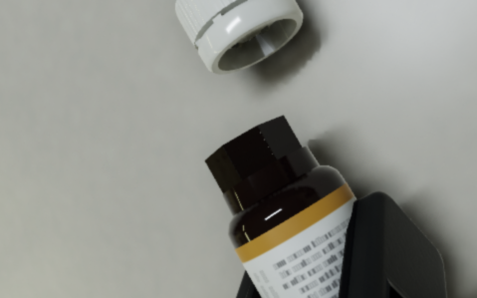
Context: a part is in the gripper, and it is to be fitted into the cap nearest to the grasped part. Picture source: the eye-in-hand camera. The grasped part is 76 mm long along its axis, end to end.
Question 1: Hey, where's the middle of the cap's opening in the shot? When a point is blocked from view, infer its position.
(258, 45)
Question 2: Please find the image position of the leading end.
(246, 138)
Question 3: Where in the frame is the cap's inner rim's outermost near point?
(252, 30)
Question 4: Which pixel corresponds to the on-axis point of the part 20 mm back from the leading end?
(300, 230)
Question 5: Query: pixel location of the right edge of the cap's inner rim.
(297, 23)
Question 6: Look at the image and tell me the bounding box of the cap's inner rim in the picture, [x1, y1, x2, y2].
[217, 18, 296, 70]
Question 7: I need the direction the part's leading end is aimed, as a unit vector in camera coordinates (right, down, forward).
[-0.51, -0.86, 0.07]
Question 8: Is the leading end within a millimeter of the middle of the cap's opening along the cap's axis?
no
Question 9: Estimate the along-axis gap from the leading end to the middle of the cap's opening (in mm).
16.7
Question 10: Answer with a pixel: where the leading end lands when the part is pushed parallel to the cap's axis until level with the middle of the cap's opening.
(203, 64)
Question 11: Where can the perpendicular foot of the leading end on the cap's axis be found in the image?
(298, 114)
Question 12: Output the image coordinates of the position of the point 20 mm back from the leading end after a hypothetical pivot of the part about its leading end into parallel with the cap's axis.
(300, 231)
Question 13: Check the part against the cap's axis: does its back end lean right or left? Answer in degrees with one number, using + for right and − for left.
+0.2
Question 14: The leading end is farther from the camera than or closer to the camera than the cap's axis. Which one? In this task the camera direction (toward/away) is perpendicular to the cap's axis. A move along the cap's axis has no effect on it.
closer
